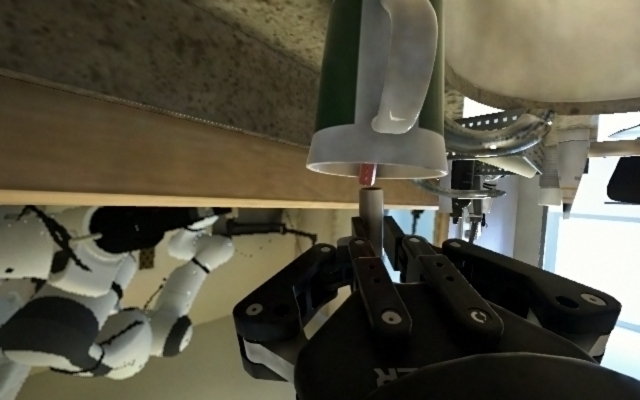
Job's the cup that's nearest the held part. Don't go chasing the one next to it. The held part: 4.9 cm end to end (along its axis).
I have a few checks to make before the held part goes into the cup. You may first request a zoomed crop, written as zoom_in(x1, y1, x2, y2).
zoom_in(320, 120, 540, 340)
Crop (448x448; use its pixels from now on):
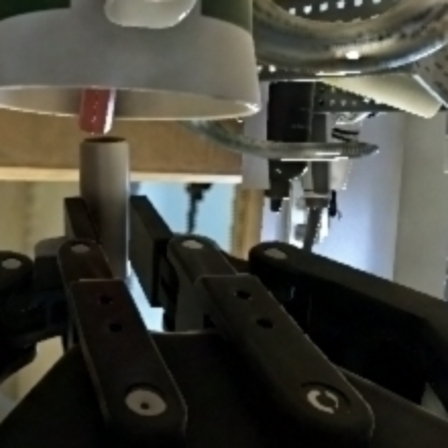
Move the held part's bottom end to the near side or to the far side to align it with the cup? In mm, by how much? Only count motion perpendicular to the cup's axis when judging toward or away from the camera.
Can't tell exactly from this view: probably between 7 mm to the near side and 19 mm to the far side. I'd look again from closer, or from another side.
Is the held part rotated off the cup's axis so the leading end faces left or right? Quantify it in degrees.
4° left
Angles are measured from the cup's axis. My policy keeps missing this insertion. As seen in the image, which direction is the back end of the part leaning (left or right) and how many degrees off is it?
Right, 4 degrees
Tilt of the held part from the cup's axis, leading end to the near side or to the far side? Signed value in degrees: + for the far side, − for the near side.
-10
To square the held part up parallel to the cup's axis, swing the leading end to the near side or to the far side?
far side
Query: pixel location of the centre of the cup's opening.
(107, 106)
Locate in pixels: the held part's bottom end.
(104, 139)
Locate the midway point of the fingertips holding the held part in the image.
(102, 223)
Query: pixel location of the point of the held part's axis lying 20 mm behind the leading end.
(104, 196)
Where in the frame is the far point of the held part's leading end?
(104, 136)
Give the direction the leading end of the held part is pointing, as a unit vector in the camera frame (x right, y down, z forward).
[-0.05, -0.98, -0.17]
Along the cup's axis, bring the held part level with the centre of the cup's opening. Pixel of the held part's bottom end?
(106, 106)
